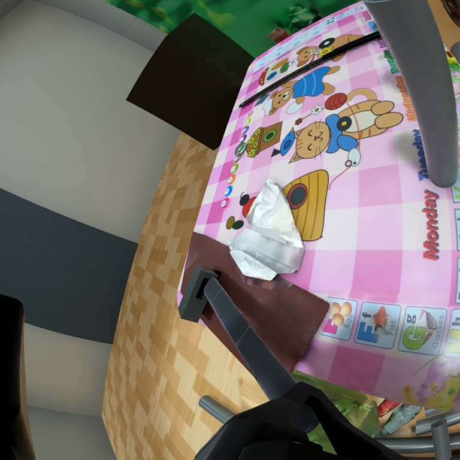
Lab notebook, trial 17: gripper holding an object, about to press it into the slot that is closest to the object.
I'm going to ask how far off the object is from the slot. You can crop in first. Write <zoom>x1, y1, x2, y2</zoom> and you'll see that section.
<zoom>150, 230, 250, 330</zoom>
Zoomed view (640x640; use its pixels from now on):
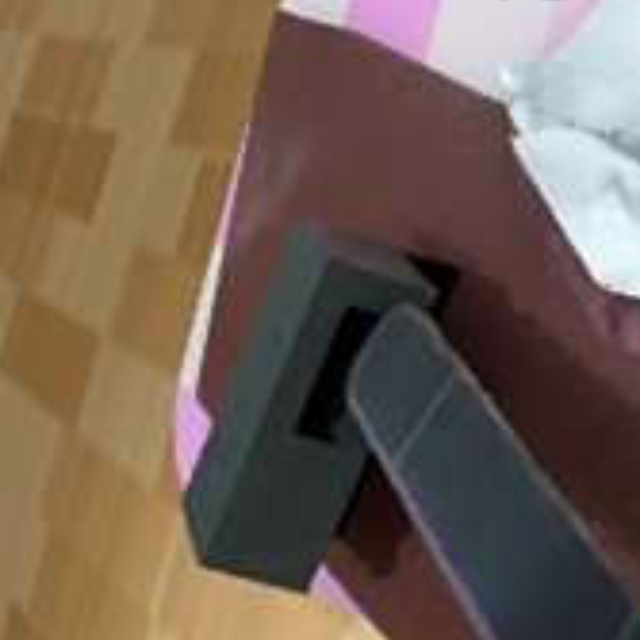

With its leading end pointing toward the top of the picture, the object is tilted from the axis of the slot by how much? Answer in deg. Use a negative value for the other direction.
+5

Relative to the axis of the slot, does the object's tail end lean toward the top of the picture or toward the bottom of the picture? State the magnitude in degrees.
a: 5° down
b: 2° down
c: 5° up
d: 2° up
a

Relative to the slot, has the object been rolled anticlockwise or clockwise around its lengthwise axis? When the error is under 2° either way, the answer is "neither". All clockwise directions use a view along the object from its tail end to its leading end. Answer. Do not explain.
clockwise

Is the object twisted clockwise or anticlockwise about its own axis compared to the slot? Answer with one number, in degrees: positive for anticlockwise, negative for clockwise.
-10

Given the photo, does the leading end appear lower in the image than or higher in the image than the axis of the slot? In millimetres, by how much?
6.6 mm higher
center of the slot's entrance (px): [343, 376]
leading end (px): [376, 339]
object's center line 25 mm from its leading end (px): [418, 405]
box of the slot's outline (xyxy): [292, 303, 393, 447]
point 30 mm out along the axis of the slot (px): [386, 447]
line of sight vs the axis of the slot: 25°
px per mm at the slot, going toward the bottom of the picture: 5.4
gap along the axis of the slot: 0.9 mm
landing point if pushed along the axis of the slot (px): [375, 337]
